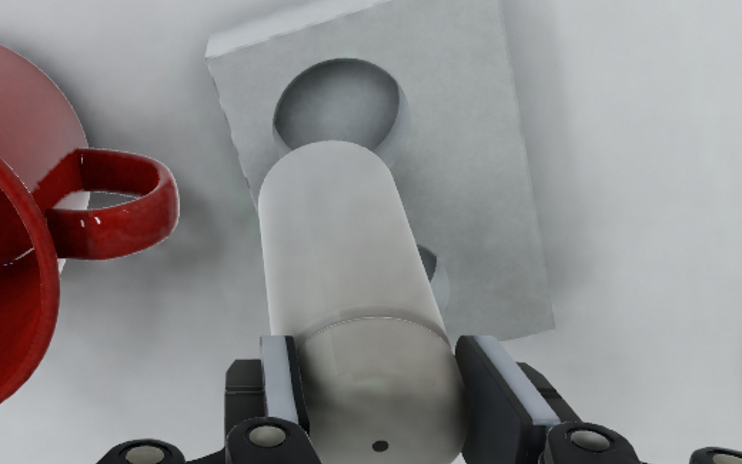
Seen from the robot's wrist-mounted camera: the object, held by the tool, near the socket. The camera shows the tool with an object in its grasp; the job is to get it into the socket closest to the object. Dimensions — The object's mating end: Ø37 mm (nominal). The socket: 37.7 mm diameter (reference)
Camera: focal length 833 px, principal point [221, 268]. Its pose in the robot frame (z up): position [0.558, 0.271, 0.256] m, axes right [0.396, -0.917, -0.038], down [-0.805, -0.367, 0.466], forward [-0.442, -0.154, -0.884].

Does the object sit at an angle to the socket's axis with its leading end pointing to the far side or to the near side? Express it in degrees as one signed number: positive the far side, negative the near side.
-11
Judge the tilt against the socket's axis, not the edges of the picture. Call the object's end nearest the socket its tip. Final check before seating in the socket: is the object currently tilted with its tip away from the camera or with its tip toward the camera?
It is tilted with its tip 11° toward the camera.
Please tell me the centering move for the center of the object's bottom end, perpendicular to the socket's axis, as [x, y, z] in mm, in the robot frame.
[16.3, 2.5, 0.0]
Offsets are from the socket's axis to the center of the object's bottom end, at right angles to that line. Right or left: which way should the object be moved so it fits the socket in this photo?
right
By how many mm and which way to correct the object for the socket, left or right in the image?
8.3 mm right
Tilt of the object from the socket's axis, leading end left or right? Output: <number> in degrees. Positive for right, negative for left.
0
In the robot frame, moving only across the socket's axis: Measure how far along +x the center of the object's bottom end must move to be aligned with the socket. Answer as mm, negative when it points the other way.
+16.3
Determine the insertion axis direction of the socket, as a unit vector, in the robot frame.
[0.00, 0.00, -1.00]
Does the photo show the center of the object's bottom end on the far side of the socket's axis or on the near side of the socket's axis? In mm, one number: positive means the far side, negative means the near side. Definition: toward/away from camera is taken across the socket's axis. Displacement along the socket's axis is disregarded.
+14.2
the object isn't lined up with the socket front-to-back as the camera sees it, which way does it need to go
forward, toward the camera
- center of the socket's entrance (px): [341, 126]
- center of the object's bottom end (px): [325, 196]
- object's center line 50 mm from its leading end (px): [351, 318]
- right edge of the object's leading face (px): [391, 180]
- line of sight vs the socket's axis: 19°
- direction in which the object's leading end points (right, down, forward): [-0.02, -0.62, 0.78]
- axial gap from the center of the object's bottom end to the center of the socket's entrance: 11.5 mm
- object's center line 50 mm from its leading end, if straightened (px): [342, 285]
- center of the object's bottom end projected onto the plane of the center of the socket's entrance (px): [322, 180]
